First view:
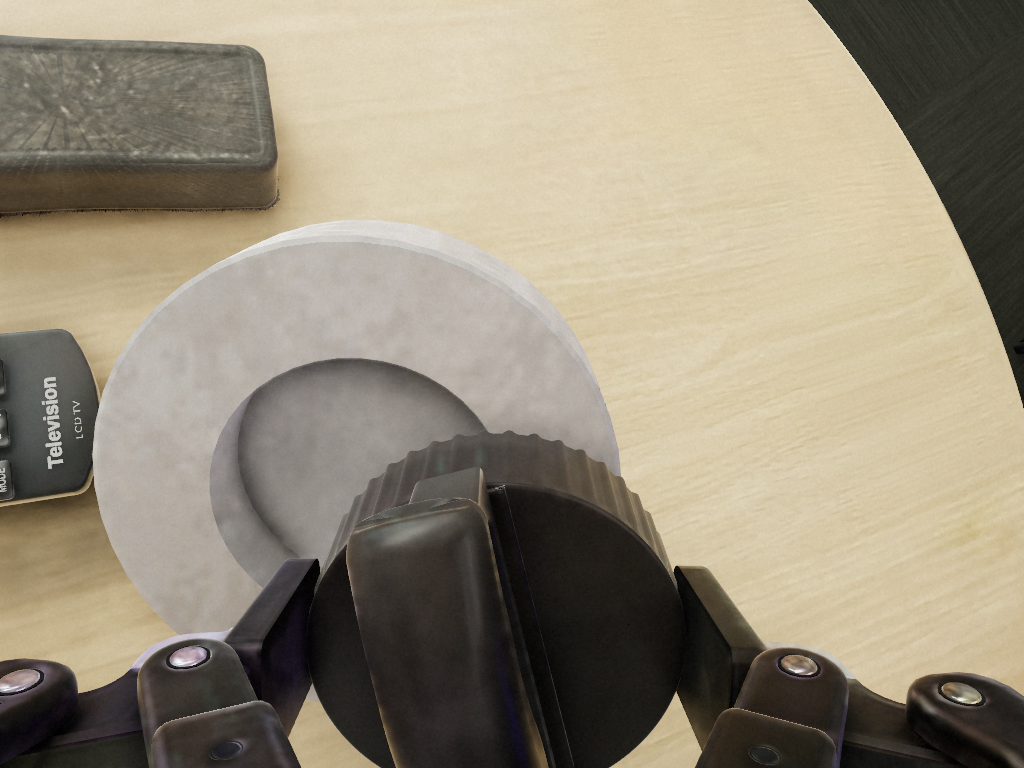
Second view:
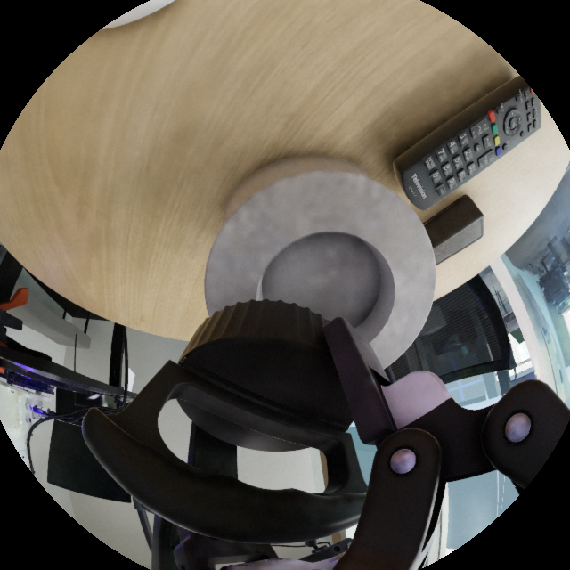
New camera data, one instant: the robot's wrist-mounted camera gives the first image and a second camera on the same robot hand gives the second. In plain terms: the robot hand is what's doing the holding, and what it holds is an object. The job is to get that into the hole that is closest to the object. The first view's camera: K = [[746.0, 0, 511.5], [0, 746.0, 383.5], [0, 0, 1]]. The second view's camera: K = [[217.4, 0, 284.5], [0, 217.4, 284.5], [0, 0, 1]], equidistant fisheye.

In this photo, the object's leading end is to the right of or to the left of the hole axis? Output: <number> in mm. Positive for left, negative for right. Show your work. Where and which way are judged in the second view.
Leading end at (269, 372), hole at (328, 304)
Gap along the axis ≈ 26.5 mm
Pushed straight in, it lands at (273, 336)
Its miss has a component of 57.5 px left
Scale that way ≈ 2.02 px/mm
Offset = 57.5 / 2.02 = 28.5 mm
Final answer: 28.5
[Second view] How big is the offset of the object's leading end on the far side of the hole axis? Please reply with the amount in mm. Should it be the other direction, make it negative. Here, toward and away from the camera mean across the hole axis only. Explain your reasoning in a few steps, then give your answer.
The second view: leading end at (269, 372), hole at (328, 304)
The first view: leading end at (497, 585), hole at (359, 500)
Let g be the gap along the axis, d the offset away from the second view's camera, and s the offset to the right in the second view
s ≈ -28.5 mm
In the second view it looks 19.1 mm out along the axis: 0.47 g + 0.84 d + 0.25 s = 19.1
In the first view it looks 7.3 mm out along the axis: 0.5 g - 0.82 d - 0.26 s = 7.3
Solving: g = 26.6 mm, d = 16.3 mm
Final answer: 16.3
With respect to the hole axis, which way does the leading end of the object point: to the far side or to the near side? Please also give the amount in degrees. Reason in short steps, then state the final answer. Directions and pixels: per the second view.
Leading end at (269, 372)
50 mm back along its center line: (256, 490)
If it were straight, that would be at (255, 490)
The difference has a component of 0.4 px to the far side
At about 1.12 px/mm, that's 0.4 / 1.12 = 0.4 mm
Its back end leans asin(0.4 / 50) = 0° that way
Final answer: 0 degrees
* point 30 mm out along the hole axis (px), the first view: (332, 573)
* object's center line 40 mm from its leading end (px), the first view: (497, 738)
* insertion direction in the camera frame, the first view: [-0.01, -0.33, 0.94]
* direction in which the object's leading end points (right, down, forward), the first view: [-0.02, -0.33, 0.94]
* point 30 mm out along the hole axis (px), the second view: (341, 341)
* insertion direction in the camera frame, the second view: [0.03, -0.36, 0.93]
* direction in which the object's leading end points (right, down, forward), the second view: [0.02, -0.37, 0.93]
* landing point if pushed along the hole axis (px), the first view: (498, 519)
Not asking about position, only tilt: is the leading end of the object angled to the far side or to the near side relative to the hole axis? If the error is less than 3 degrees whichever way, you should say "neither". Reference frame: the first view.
neither
